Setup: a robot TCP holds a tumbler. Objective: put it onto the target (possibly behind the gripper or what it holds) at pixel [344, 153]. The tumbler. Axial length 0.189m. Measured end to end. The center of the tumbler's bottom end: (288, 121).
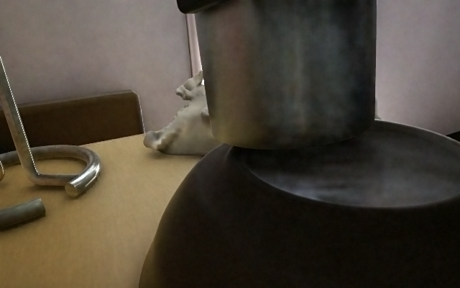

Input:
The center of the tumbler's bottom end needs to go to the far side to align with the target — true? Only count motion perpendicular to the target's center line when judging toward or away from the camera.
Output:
No
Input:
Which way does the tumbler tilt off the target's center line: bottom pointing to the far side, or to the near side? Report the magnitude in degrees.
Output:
1° to the near side
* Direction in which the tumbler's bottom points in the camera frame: [0.13, 0.93, 0.33]
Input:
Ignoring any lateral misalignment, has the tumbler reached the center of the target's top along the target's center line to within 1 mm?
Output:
No
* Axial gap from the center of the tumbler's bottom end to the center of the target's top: 9.5 mm
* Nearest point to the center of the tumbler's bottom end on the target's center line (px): (346, 134)
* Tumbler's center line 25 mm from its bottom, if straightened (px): (289, 71)
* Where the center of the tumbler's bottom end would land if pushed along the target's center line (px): (288, 138)
